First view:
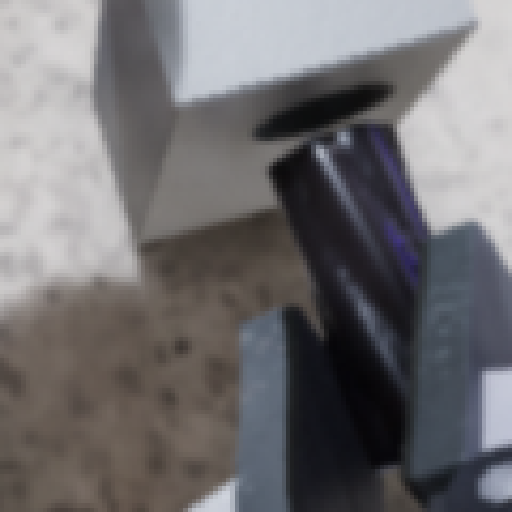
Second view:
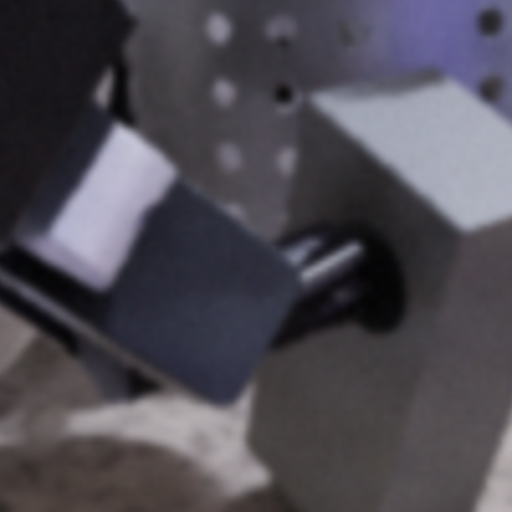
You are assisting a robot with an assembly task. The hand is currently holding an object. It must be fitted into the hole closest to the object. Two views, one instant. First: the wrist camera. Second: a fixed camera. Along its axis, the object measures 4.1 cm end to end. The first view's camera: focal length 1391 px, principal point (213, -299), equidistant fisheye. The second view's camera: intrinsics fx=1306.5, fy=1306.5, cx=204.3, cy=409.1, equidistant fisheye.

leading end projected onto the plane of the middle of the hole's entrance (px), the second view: (363, 263)
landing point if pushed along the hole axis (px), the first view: (317, 110)
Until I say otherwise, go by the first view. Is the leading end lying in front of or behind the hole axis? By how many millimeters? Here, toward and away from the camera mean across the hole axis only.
in front, 2.1 mm
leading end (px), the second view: (340, 271)
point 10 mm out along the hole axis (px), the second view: (312, 296)
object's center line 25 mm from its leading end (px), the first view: (395, 333)
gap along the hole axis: 4.3 mm
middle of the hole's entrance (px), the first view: (323, 112)
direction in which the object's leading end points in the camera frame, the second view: [0.84, -0.32, 0.44]
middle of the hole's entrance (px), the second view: (365, 277)
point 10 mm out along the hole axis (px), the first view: (349, 186)
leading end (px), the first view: (328, 142)
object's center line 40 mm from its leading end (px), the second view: (102, 351)
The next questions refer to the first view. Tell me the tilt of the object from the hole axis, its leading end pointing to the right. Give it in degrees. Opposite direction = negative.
0
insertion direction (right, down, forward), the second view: [0.84, -0.32, 0.44]
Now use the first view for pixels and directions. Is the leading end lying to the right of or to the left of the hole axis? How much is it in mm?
left, 0.6 mm
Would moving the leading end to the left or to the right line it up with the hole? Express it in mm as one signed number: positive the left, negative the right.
-0.6
